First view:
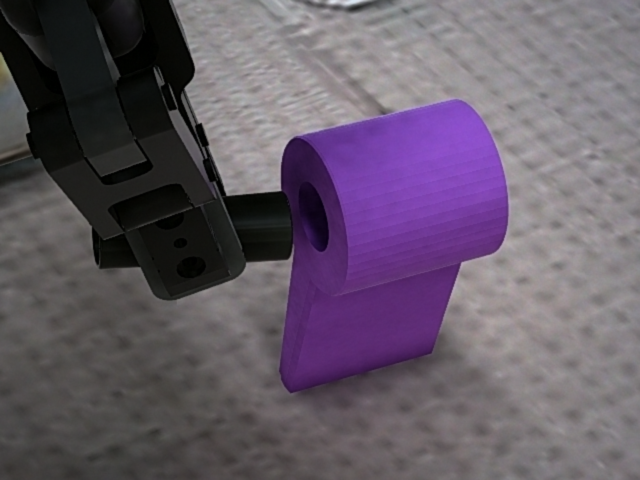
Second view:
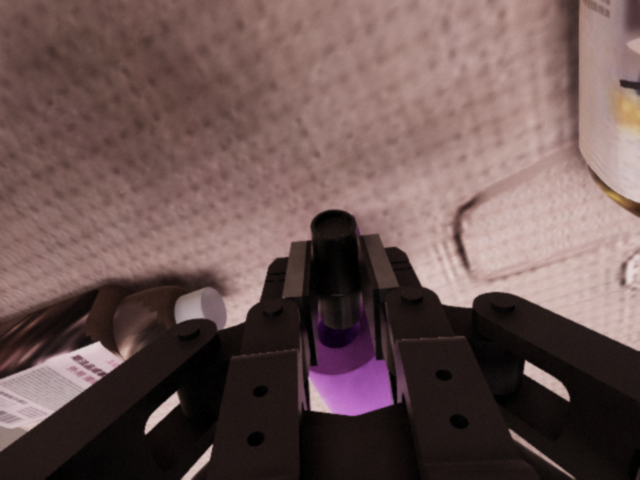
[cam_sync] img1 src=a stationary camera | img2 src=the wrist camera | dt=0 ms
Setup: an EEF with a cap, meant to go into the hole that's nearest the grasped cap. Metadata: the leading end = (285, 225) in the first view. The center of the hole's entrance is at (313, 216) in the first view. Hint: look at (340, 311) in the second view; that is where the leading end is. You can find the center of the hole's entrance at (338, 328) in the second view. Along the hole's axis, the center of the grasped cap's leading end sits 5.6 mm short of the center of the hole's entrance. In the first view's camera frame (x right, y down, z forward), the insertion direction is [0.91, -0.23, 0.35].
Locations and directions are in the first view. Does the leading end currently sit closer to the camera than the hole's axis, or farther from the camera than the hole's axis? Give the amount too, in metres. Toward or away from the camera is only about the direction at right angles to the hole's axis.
farther, 0.0041 m

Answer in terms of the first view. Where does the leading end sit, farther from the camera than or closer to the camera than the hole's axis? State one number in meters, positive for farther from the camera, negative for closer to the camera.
0.0041

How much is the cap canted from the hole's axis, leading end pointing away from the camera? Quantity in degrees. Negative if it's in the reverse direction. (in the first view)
-7.1

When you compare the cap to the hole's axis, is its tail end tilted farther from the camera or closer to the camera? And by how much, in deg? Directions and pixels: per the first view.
farther, 7.1°

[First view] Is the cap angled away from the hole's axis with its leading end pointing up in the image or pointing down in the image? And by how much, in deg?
down, 9.5°

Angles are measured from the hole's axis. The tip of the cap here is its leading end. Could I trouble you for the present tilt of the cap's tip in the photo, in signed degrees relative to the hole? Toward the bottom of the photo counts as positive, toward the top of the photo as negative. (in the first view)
+9.5°
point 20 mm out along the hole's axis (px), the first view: (232, 237)
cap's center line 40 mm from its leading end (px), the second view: (333, 232)
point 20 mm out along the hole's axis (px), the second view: (322, 295)
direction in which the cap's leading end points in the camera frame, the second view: [0.08, 0.71, 0.70]
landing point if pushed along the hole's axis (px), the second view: (344, 319)
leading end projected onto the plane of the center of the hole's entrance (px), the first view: (307, 219)

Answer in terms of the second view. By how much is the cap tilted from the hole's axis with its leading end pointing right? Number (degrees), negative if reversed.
-10.8
